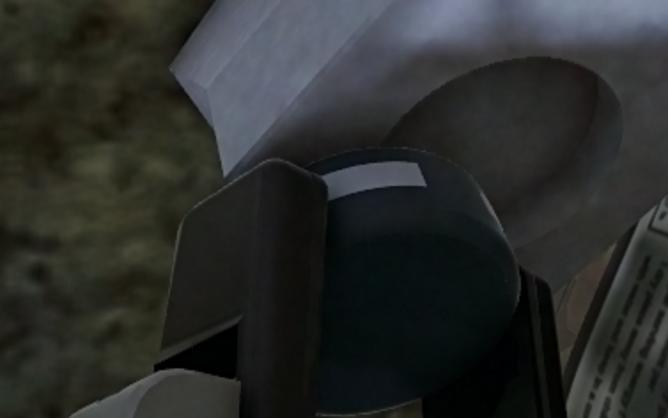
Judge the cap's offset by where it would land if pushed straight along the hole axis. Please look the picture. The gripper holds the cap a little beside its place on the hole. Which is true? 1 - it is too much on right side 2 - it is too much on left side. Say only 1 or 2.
2
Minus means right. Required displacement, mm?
-22.9 mm
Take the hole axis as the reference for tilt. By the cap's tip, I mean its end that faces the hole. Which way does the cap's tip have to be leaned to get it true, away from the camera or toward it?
Toward
